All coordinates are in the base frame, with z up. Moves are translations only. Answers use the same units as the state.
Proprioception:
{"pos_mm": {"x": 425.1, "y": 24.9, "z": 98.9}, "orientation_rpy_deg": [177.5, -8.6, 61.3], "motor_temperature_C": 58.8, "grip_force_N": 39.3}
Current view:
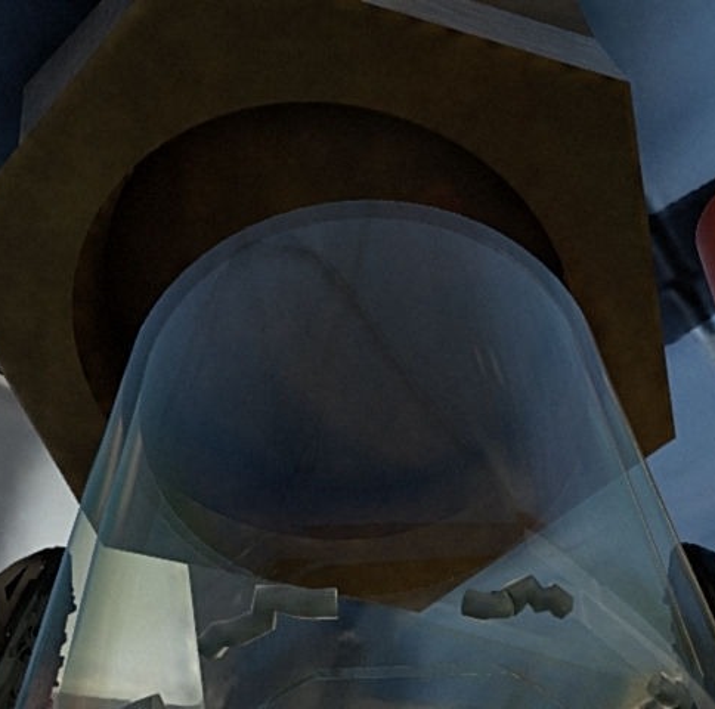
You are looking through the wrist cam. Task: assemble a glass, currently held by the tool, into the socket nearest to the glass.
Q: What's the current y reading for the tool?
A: 24.9
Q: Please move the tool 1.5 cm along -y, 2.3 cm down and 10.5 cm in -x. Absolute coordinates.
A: {"x": 320.1, "y": 9.9, "z": 75.9}
